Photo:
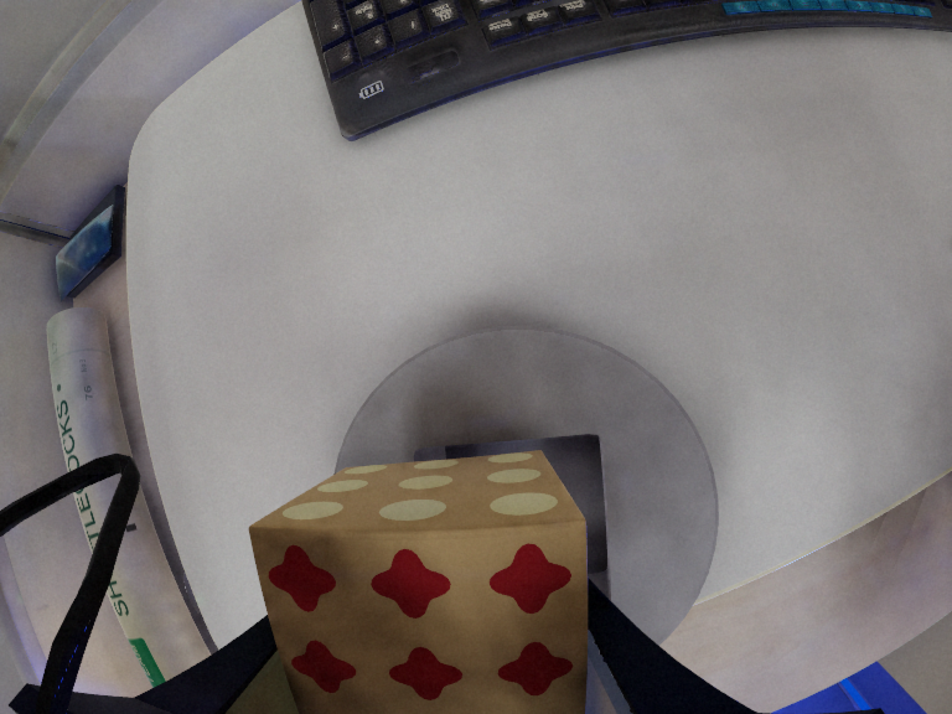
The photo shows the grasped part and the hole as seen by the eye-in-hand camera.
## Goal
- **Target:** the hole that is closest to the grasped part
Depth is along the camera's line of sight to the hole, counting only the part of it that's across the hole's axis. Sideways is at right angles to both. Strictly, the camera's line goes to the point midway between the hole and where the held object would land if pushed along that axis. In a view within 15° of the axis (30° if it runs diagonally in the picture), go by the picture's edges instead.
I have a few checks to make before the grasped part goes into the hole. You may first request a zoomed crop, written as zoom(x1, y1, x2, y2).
zoom(230, 214, 730, 714)
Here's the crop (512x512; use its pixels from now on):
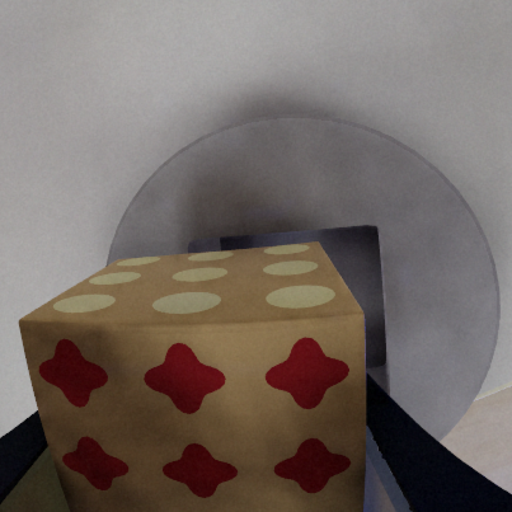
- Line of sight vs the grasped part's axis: 24°
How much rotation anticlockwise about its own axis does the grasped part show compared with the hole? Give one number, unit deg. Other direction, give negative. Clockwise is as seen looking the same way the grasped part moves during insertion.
-1
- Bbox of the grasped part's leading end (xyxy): [116, 239, 331, 427]
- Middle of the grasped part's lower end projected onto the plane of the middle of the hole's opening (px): (240, 328)
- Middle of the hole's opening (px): (288, 328)
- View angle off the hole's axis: 21°
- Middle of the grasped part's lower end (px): (226, 345)
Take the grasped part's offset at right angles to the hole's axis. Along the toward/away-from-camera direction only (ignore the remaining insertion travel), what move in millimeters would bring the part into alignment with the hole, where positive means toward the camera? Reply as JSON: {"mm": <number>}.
{"mm": 8.9}
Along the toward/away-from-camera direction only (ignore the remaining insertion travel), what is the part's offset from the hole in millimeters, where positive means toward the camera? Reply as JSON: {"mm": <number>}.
{"mm": -8.9}
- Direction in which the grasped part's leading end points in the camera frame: [0.03, 0.03, 1.00]
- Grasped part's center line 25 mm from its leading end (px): (217, 386)
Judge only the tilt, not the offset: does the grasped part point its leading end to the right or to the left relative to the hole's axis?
Left
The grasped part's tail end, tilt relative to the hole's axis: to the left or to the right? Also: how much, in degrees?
Right, 12°
